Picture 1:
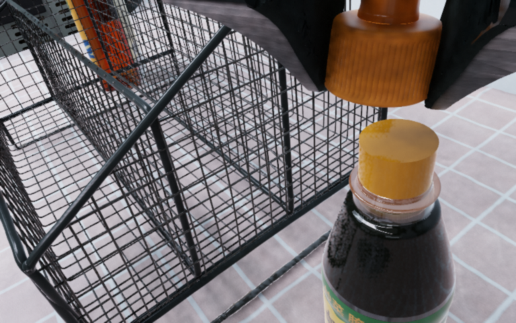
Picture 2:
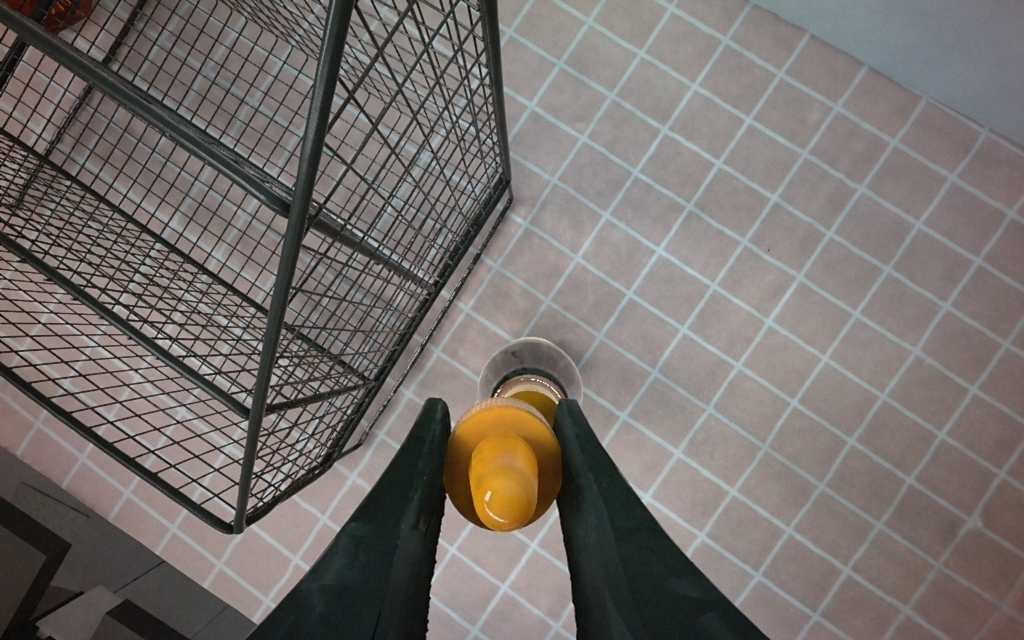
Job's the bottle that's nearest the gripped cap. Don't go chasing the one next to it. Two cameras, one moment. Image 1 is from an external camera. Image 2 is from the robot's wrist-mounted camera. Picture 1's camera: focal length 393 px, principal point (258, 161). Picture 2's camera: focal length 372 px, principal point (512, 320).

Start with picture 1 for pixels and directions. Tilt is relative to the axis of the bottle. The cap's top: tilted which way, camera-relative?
Away from the camera.
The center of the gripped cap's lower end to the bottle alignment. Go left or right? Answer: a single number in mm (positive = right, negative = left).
8
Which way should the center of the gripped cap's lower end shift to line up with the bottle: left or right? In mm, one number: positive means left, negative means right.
-8
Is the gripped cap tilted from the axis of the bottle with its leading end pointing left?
Yes
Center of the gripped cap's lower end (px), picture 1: (375, 86)
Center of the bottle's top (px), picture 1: (397, 139)
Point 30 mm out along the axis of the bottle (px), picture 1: (405, 54)
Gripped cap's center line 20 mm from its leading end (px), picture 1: (386, 18)
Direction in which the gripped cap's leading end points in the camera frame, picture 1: [0.01, 0.84, 0.54]
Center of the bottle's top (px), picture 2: (528, 427)
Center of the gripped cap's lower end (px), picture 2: (501, 451)
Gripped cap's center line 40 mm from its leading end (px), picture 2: (504, 495)
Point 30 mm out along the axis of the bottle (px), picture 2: (527, 456)
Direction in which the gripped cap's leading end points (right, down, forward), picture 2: [-0.04, 0.14, 0.99]
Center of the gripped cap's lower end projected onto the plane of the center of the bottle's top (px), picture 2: (506, 432)
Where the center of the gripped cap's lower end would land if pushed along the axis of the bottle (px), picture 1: (373, 140)
